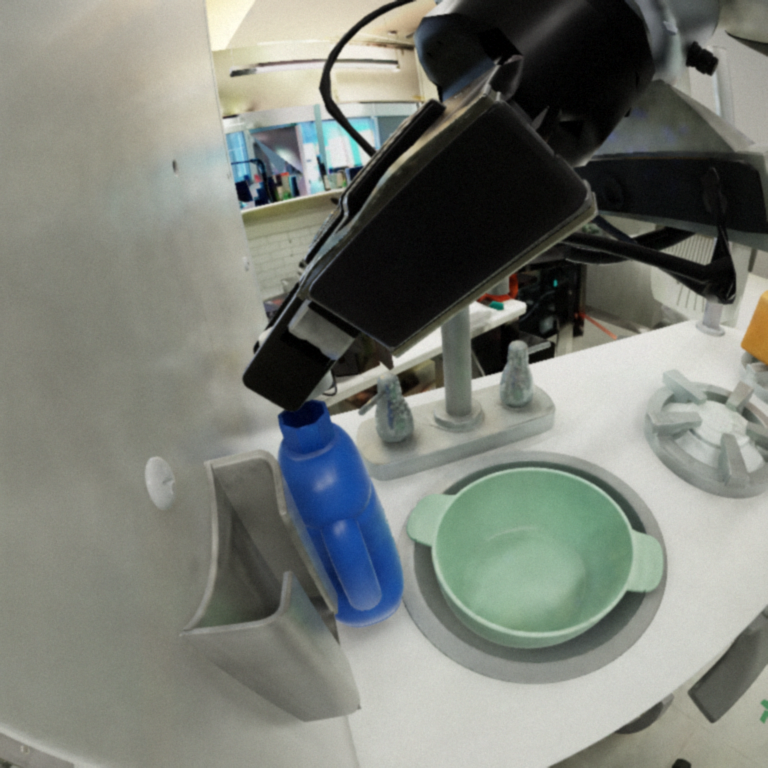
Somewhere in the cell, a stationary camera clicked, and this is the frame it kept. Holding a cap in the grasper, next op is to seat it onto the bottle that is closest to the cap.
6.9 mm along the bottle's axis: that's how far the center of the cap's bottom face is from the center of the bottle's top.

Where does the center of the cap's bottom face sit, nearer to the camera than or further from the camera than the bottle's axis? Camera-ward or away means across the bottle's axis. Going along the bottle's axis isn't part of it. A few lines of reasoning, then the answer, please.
Leading end at (300, 388), bottle at (302, 413)
Gap along the axis ≈ 6.9 mm
Pushed straight on, it lands at (304, 404)
Its miss has a component of 8.7 px further from the camera
Scale that way ≈ 1.41 px/mm
Offset = 8.7 / 1.41 = 6.2 mm
=> Further
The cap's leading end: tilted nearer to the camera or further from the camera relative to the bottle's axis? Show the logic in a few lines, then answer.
If it were straight, the cap would be seen about 61° from end-on
It's seen about 64° from end-on
Its top leans 64 - 61 = 3° further from the camera, so its leading end points nearer to the camera
=> Nearer
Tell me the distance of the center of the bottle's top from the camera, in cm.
14.4 cm
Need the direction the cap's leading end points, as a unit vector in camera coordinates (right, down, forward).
[0.15, 0.87, 0.47]
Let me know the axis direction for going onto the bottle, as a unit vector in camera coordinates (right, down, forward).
[0.14, 0.85, 0.51]
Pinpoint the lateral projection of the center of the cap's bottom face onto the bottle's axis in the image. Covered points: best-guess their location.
(298, 398)
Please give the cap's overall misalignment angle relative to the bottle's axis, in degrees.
3°
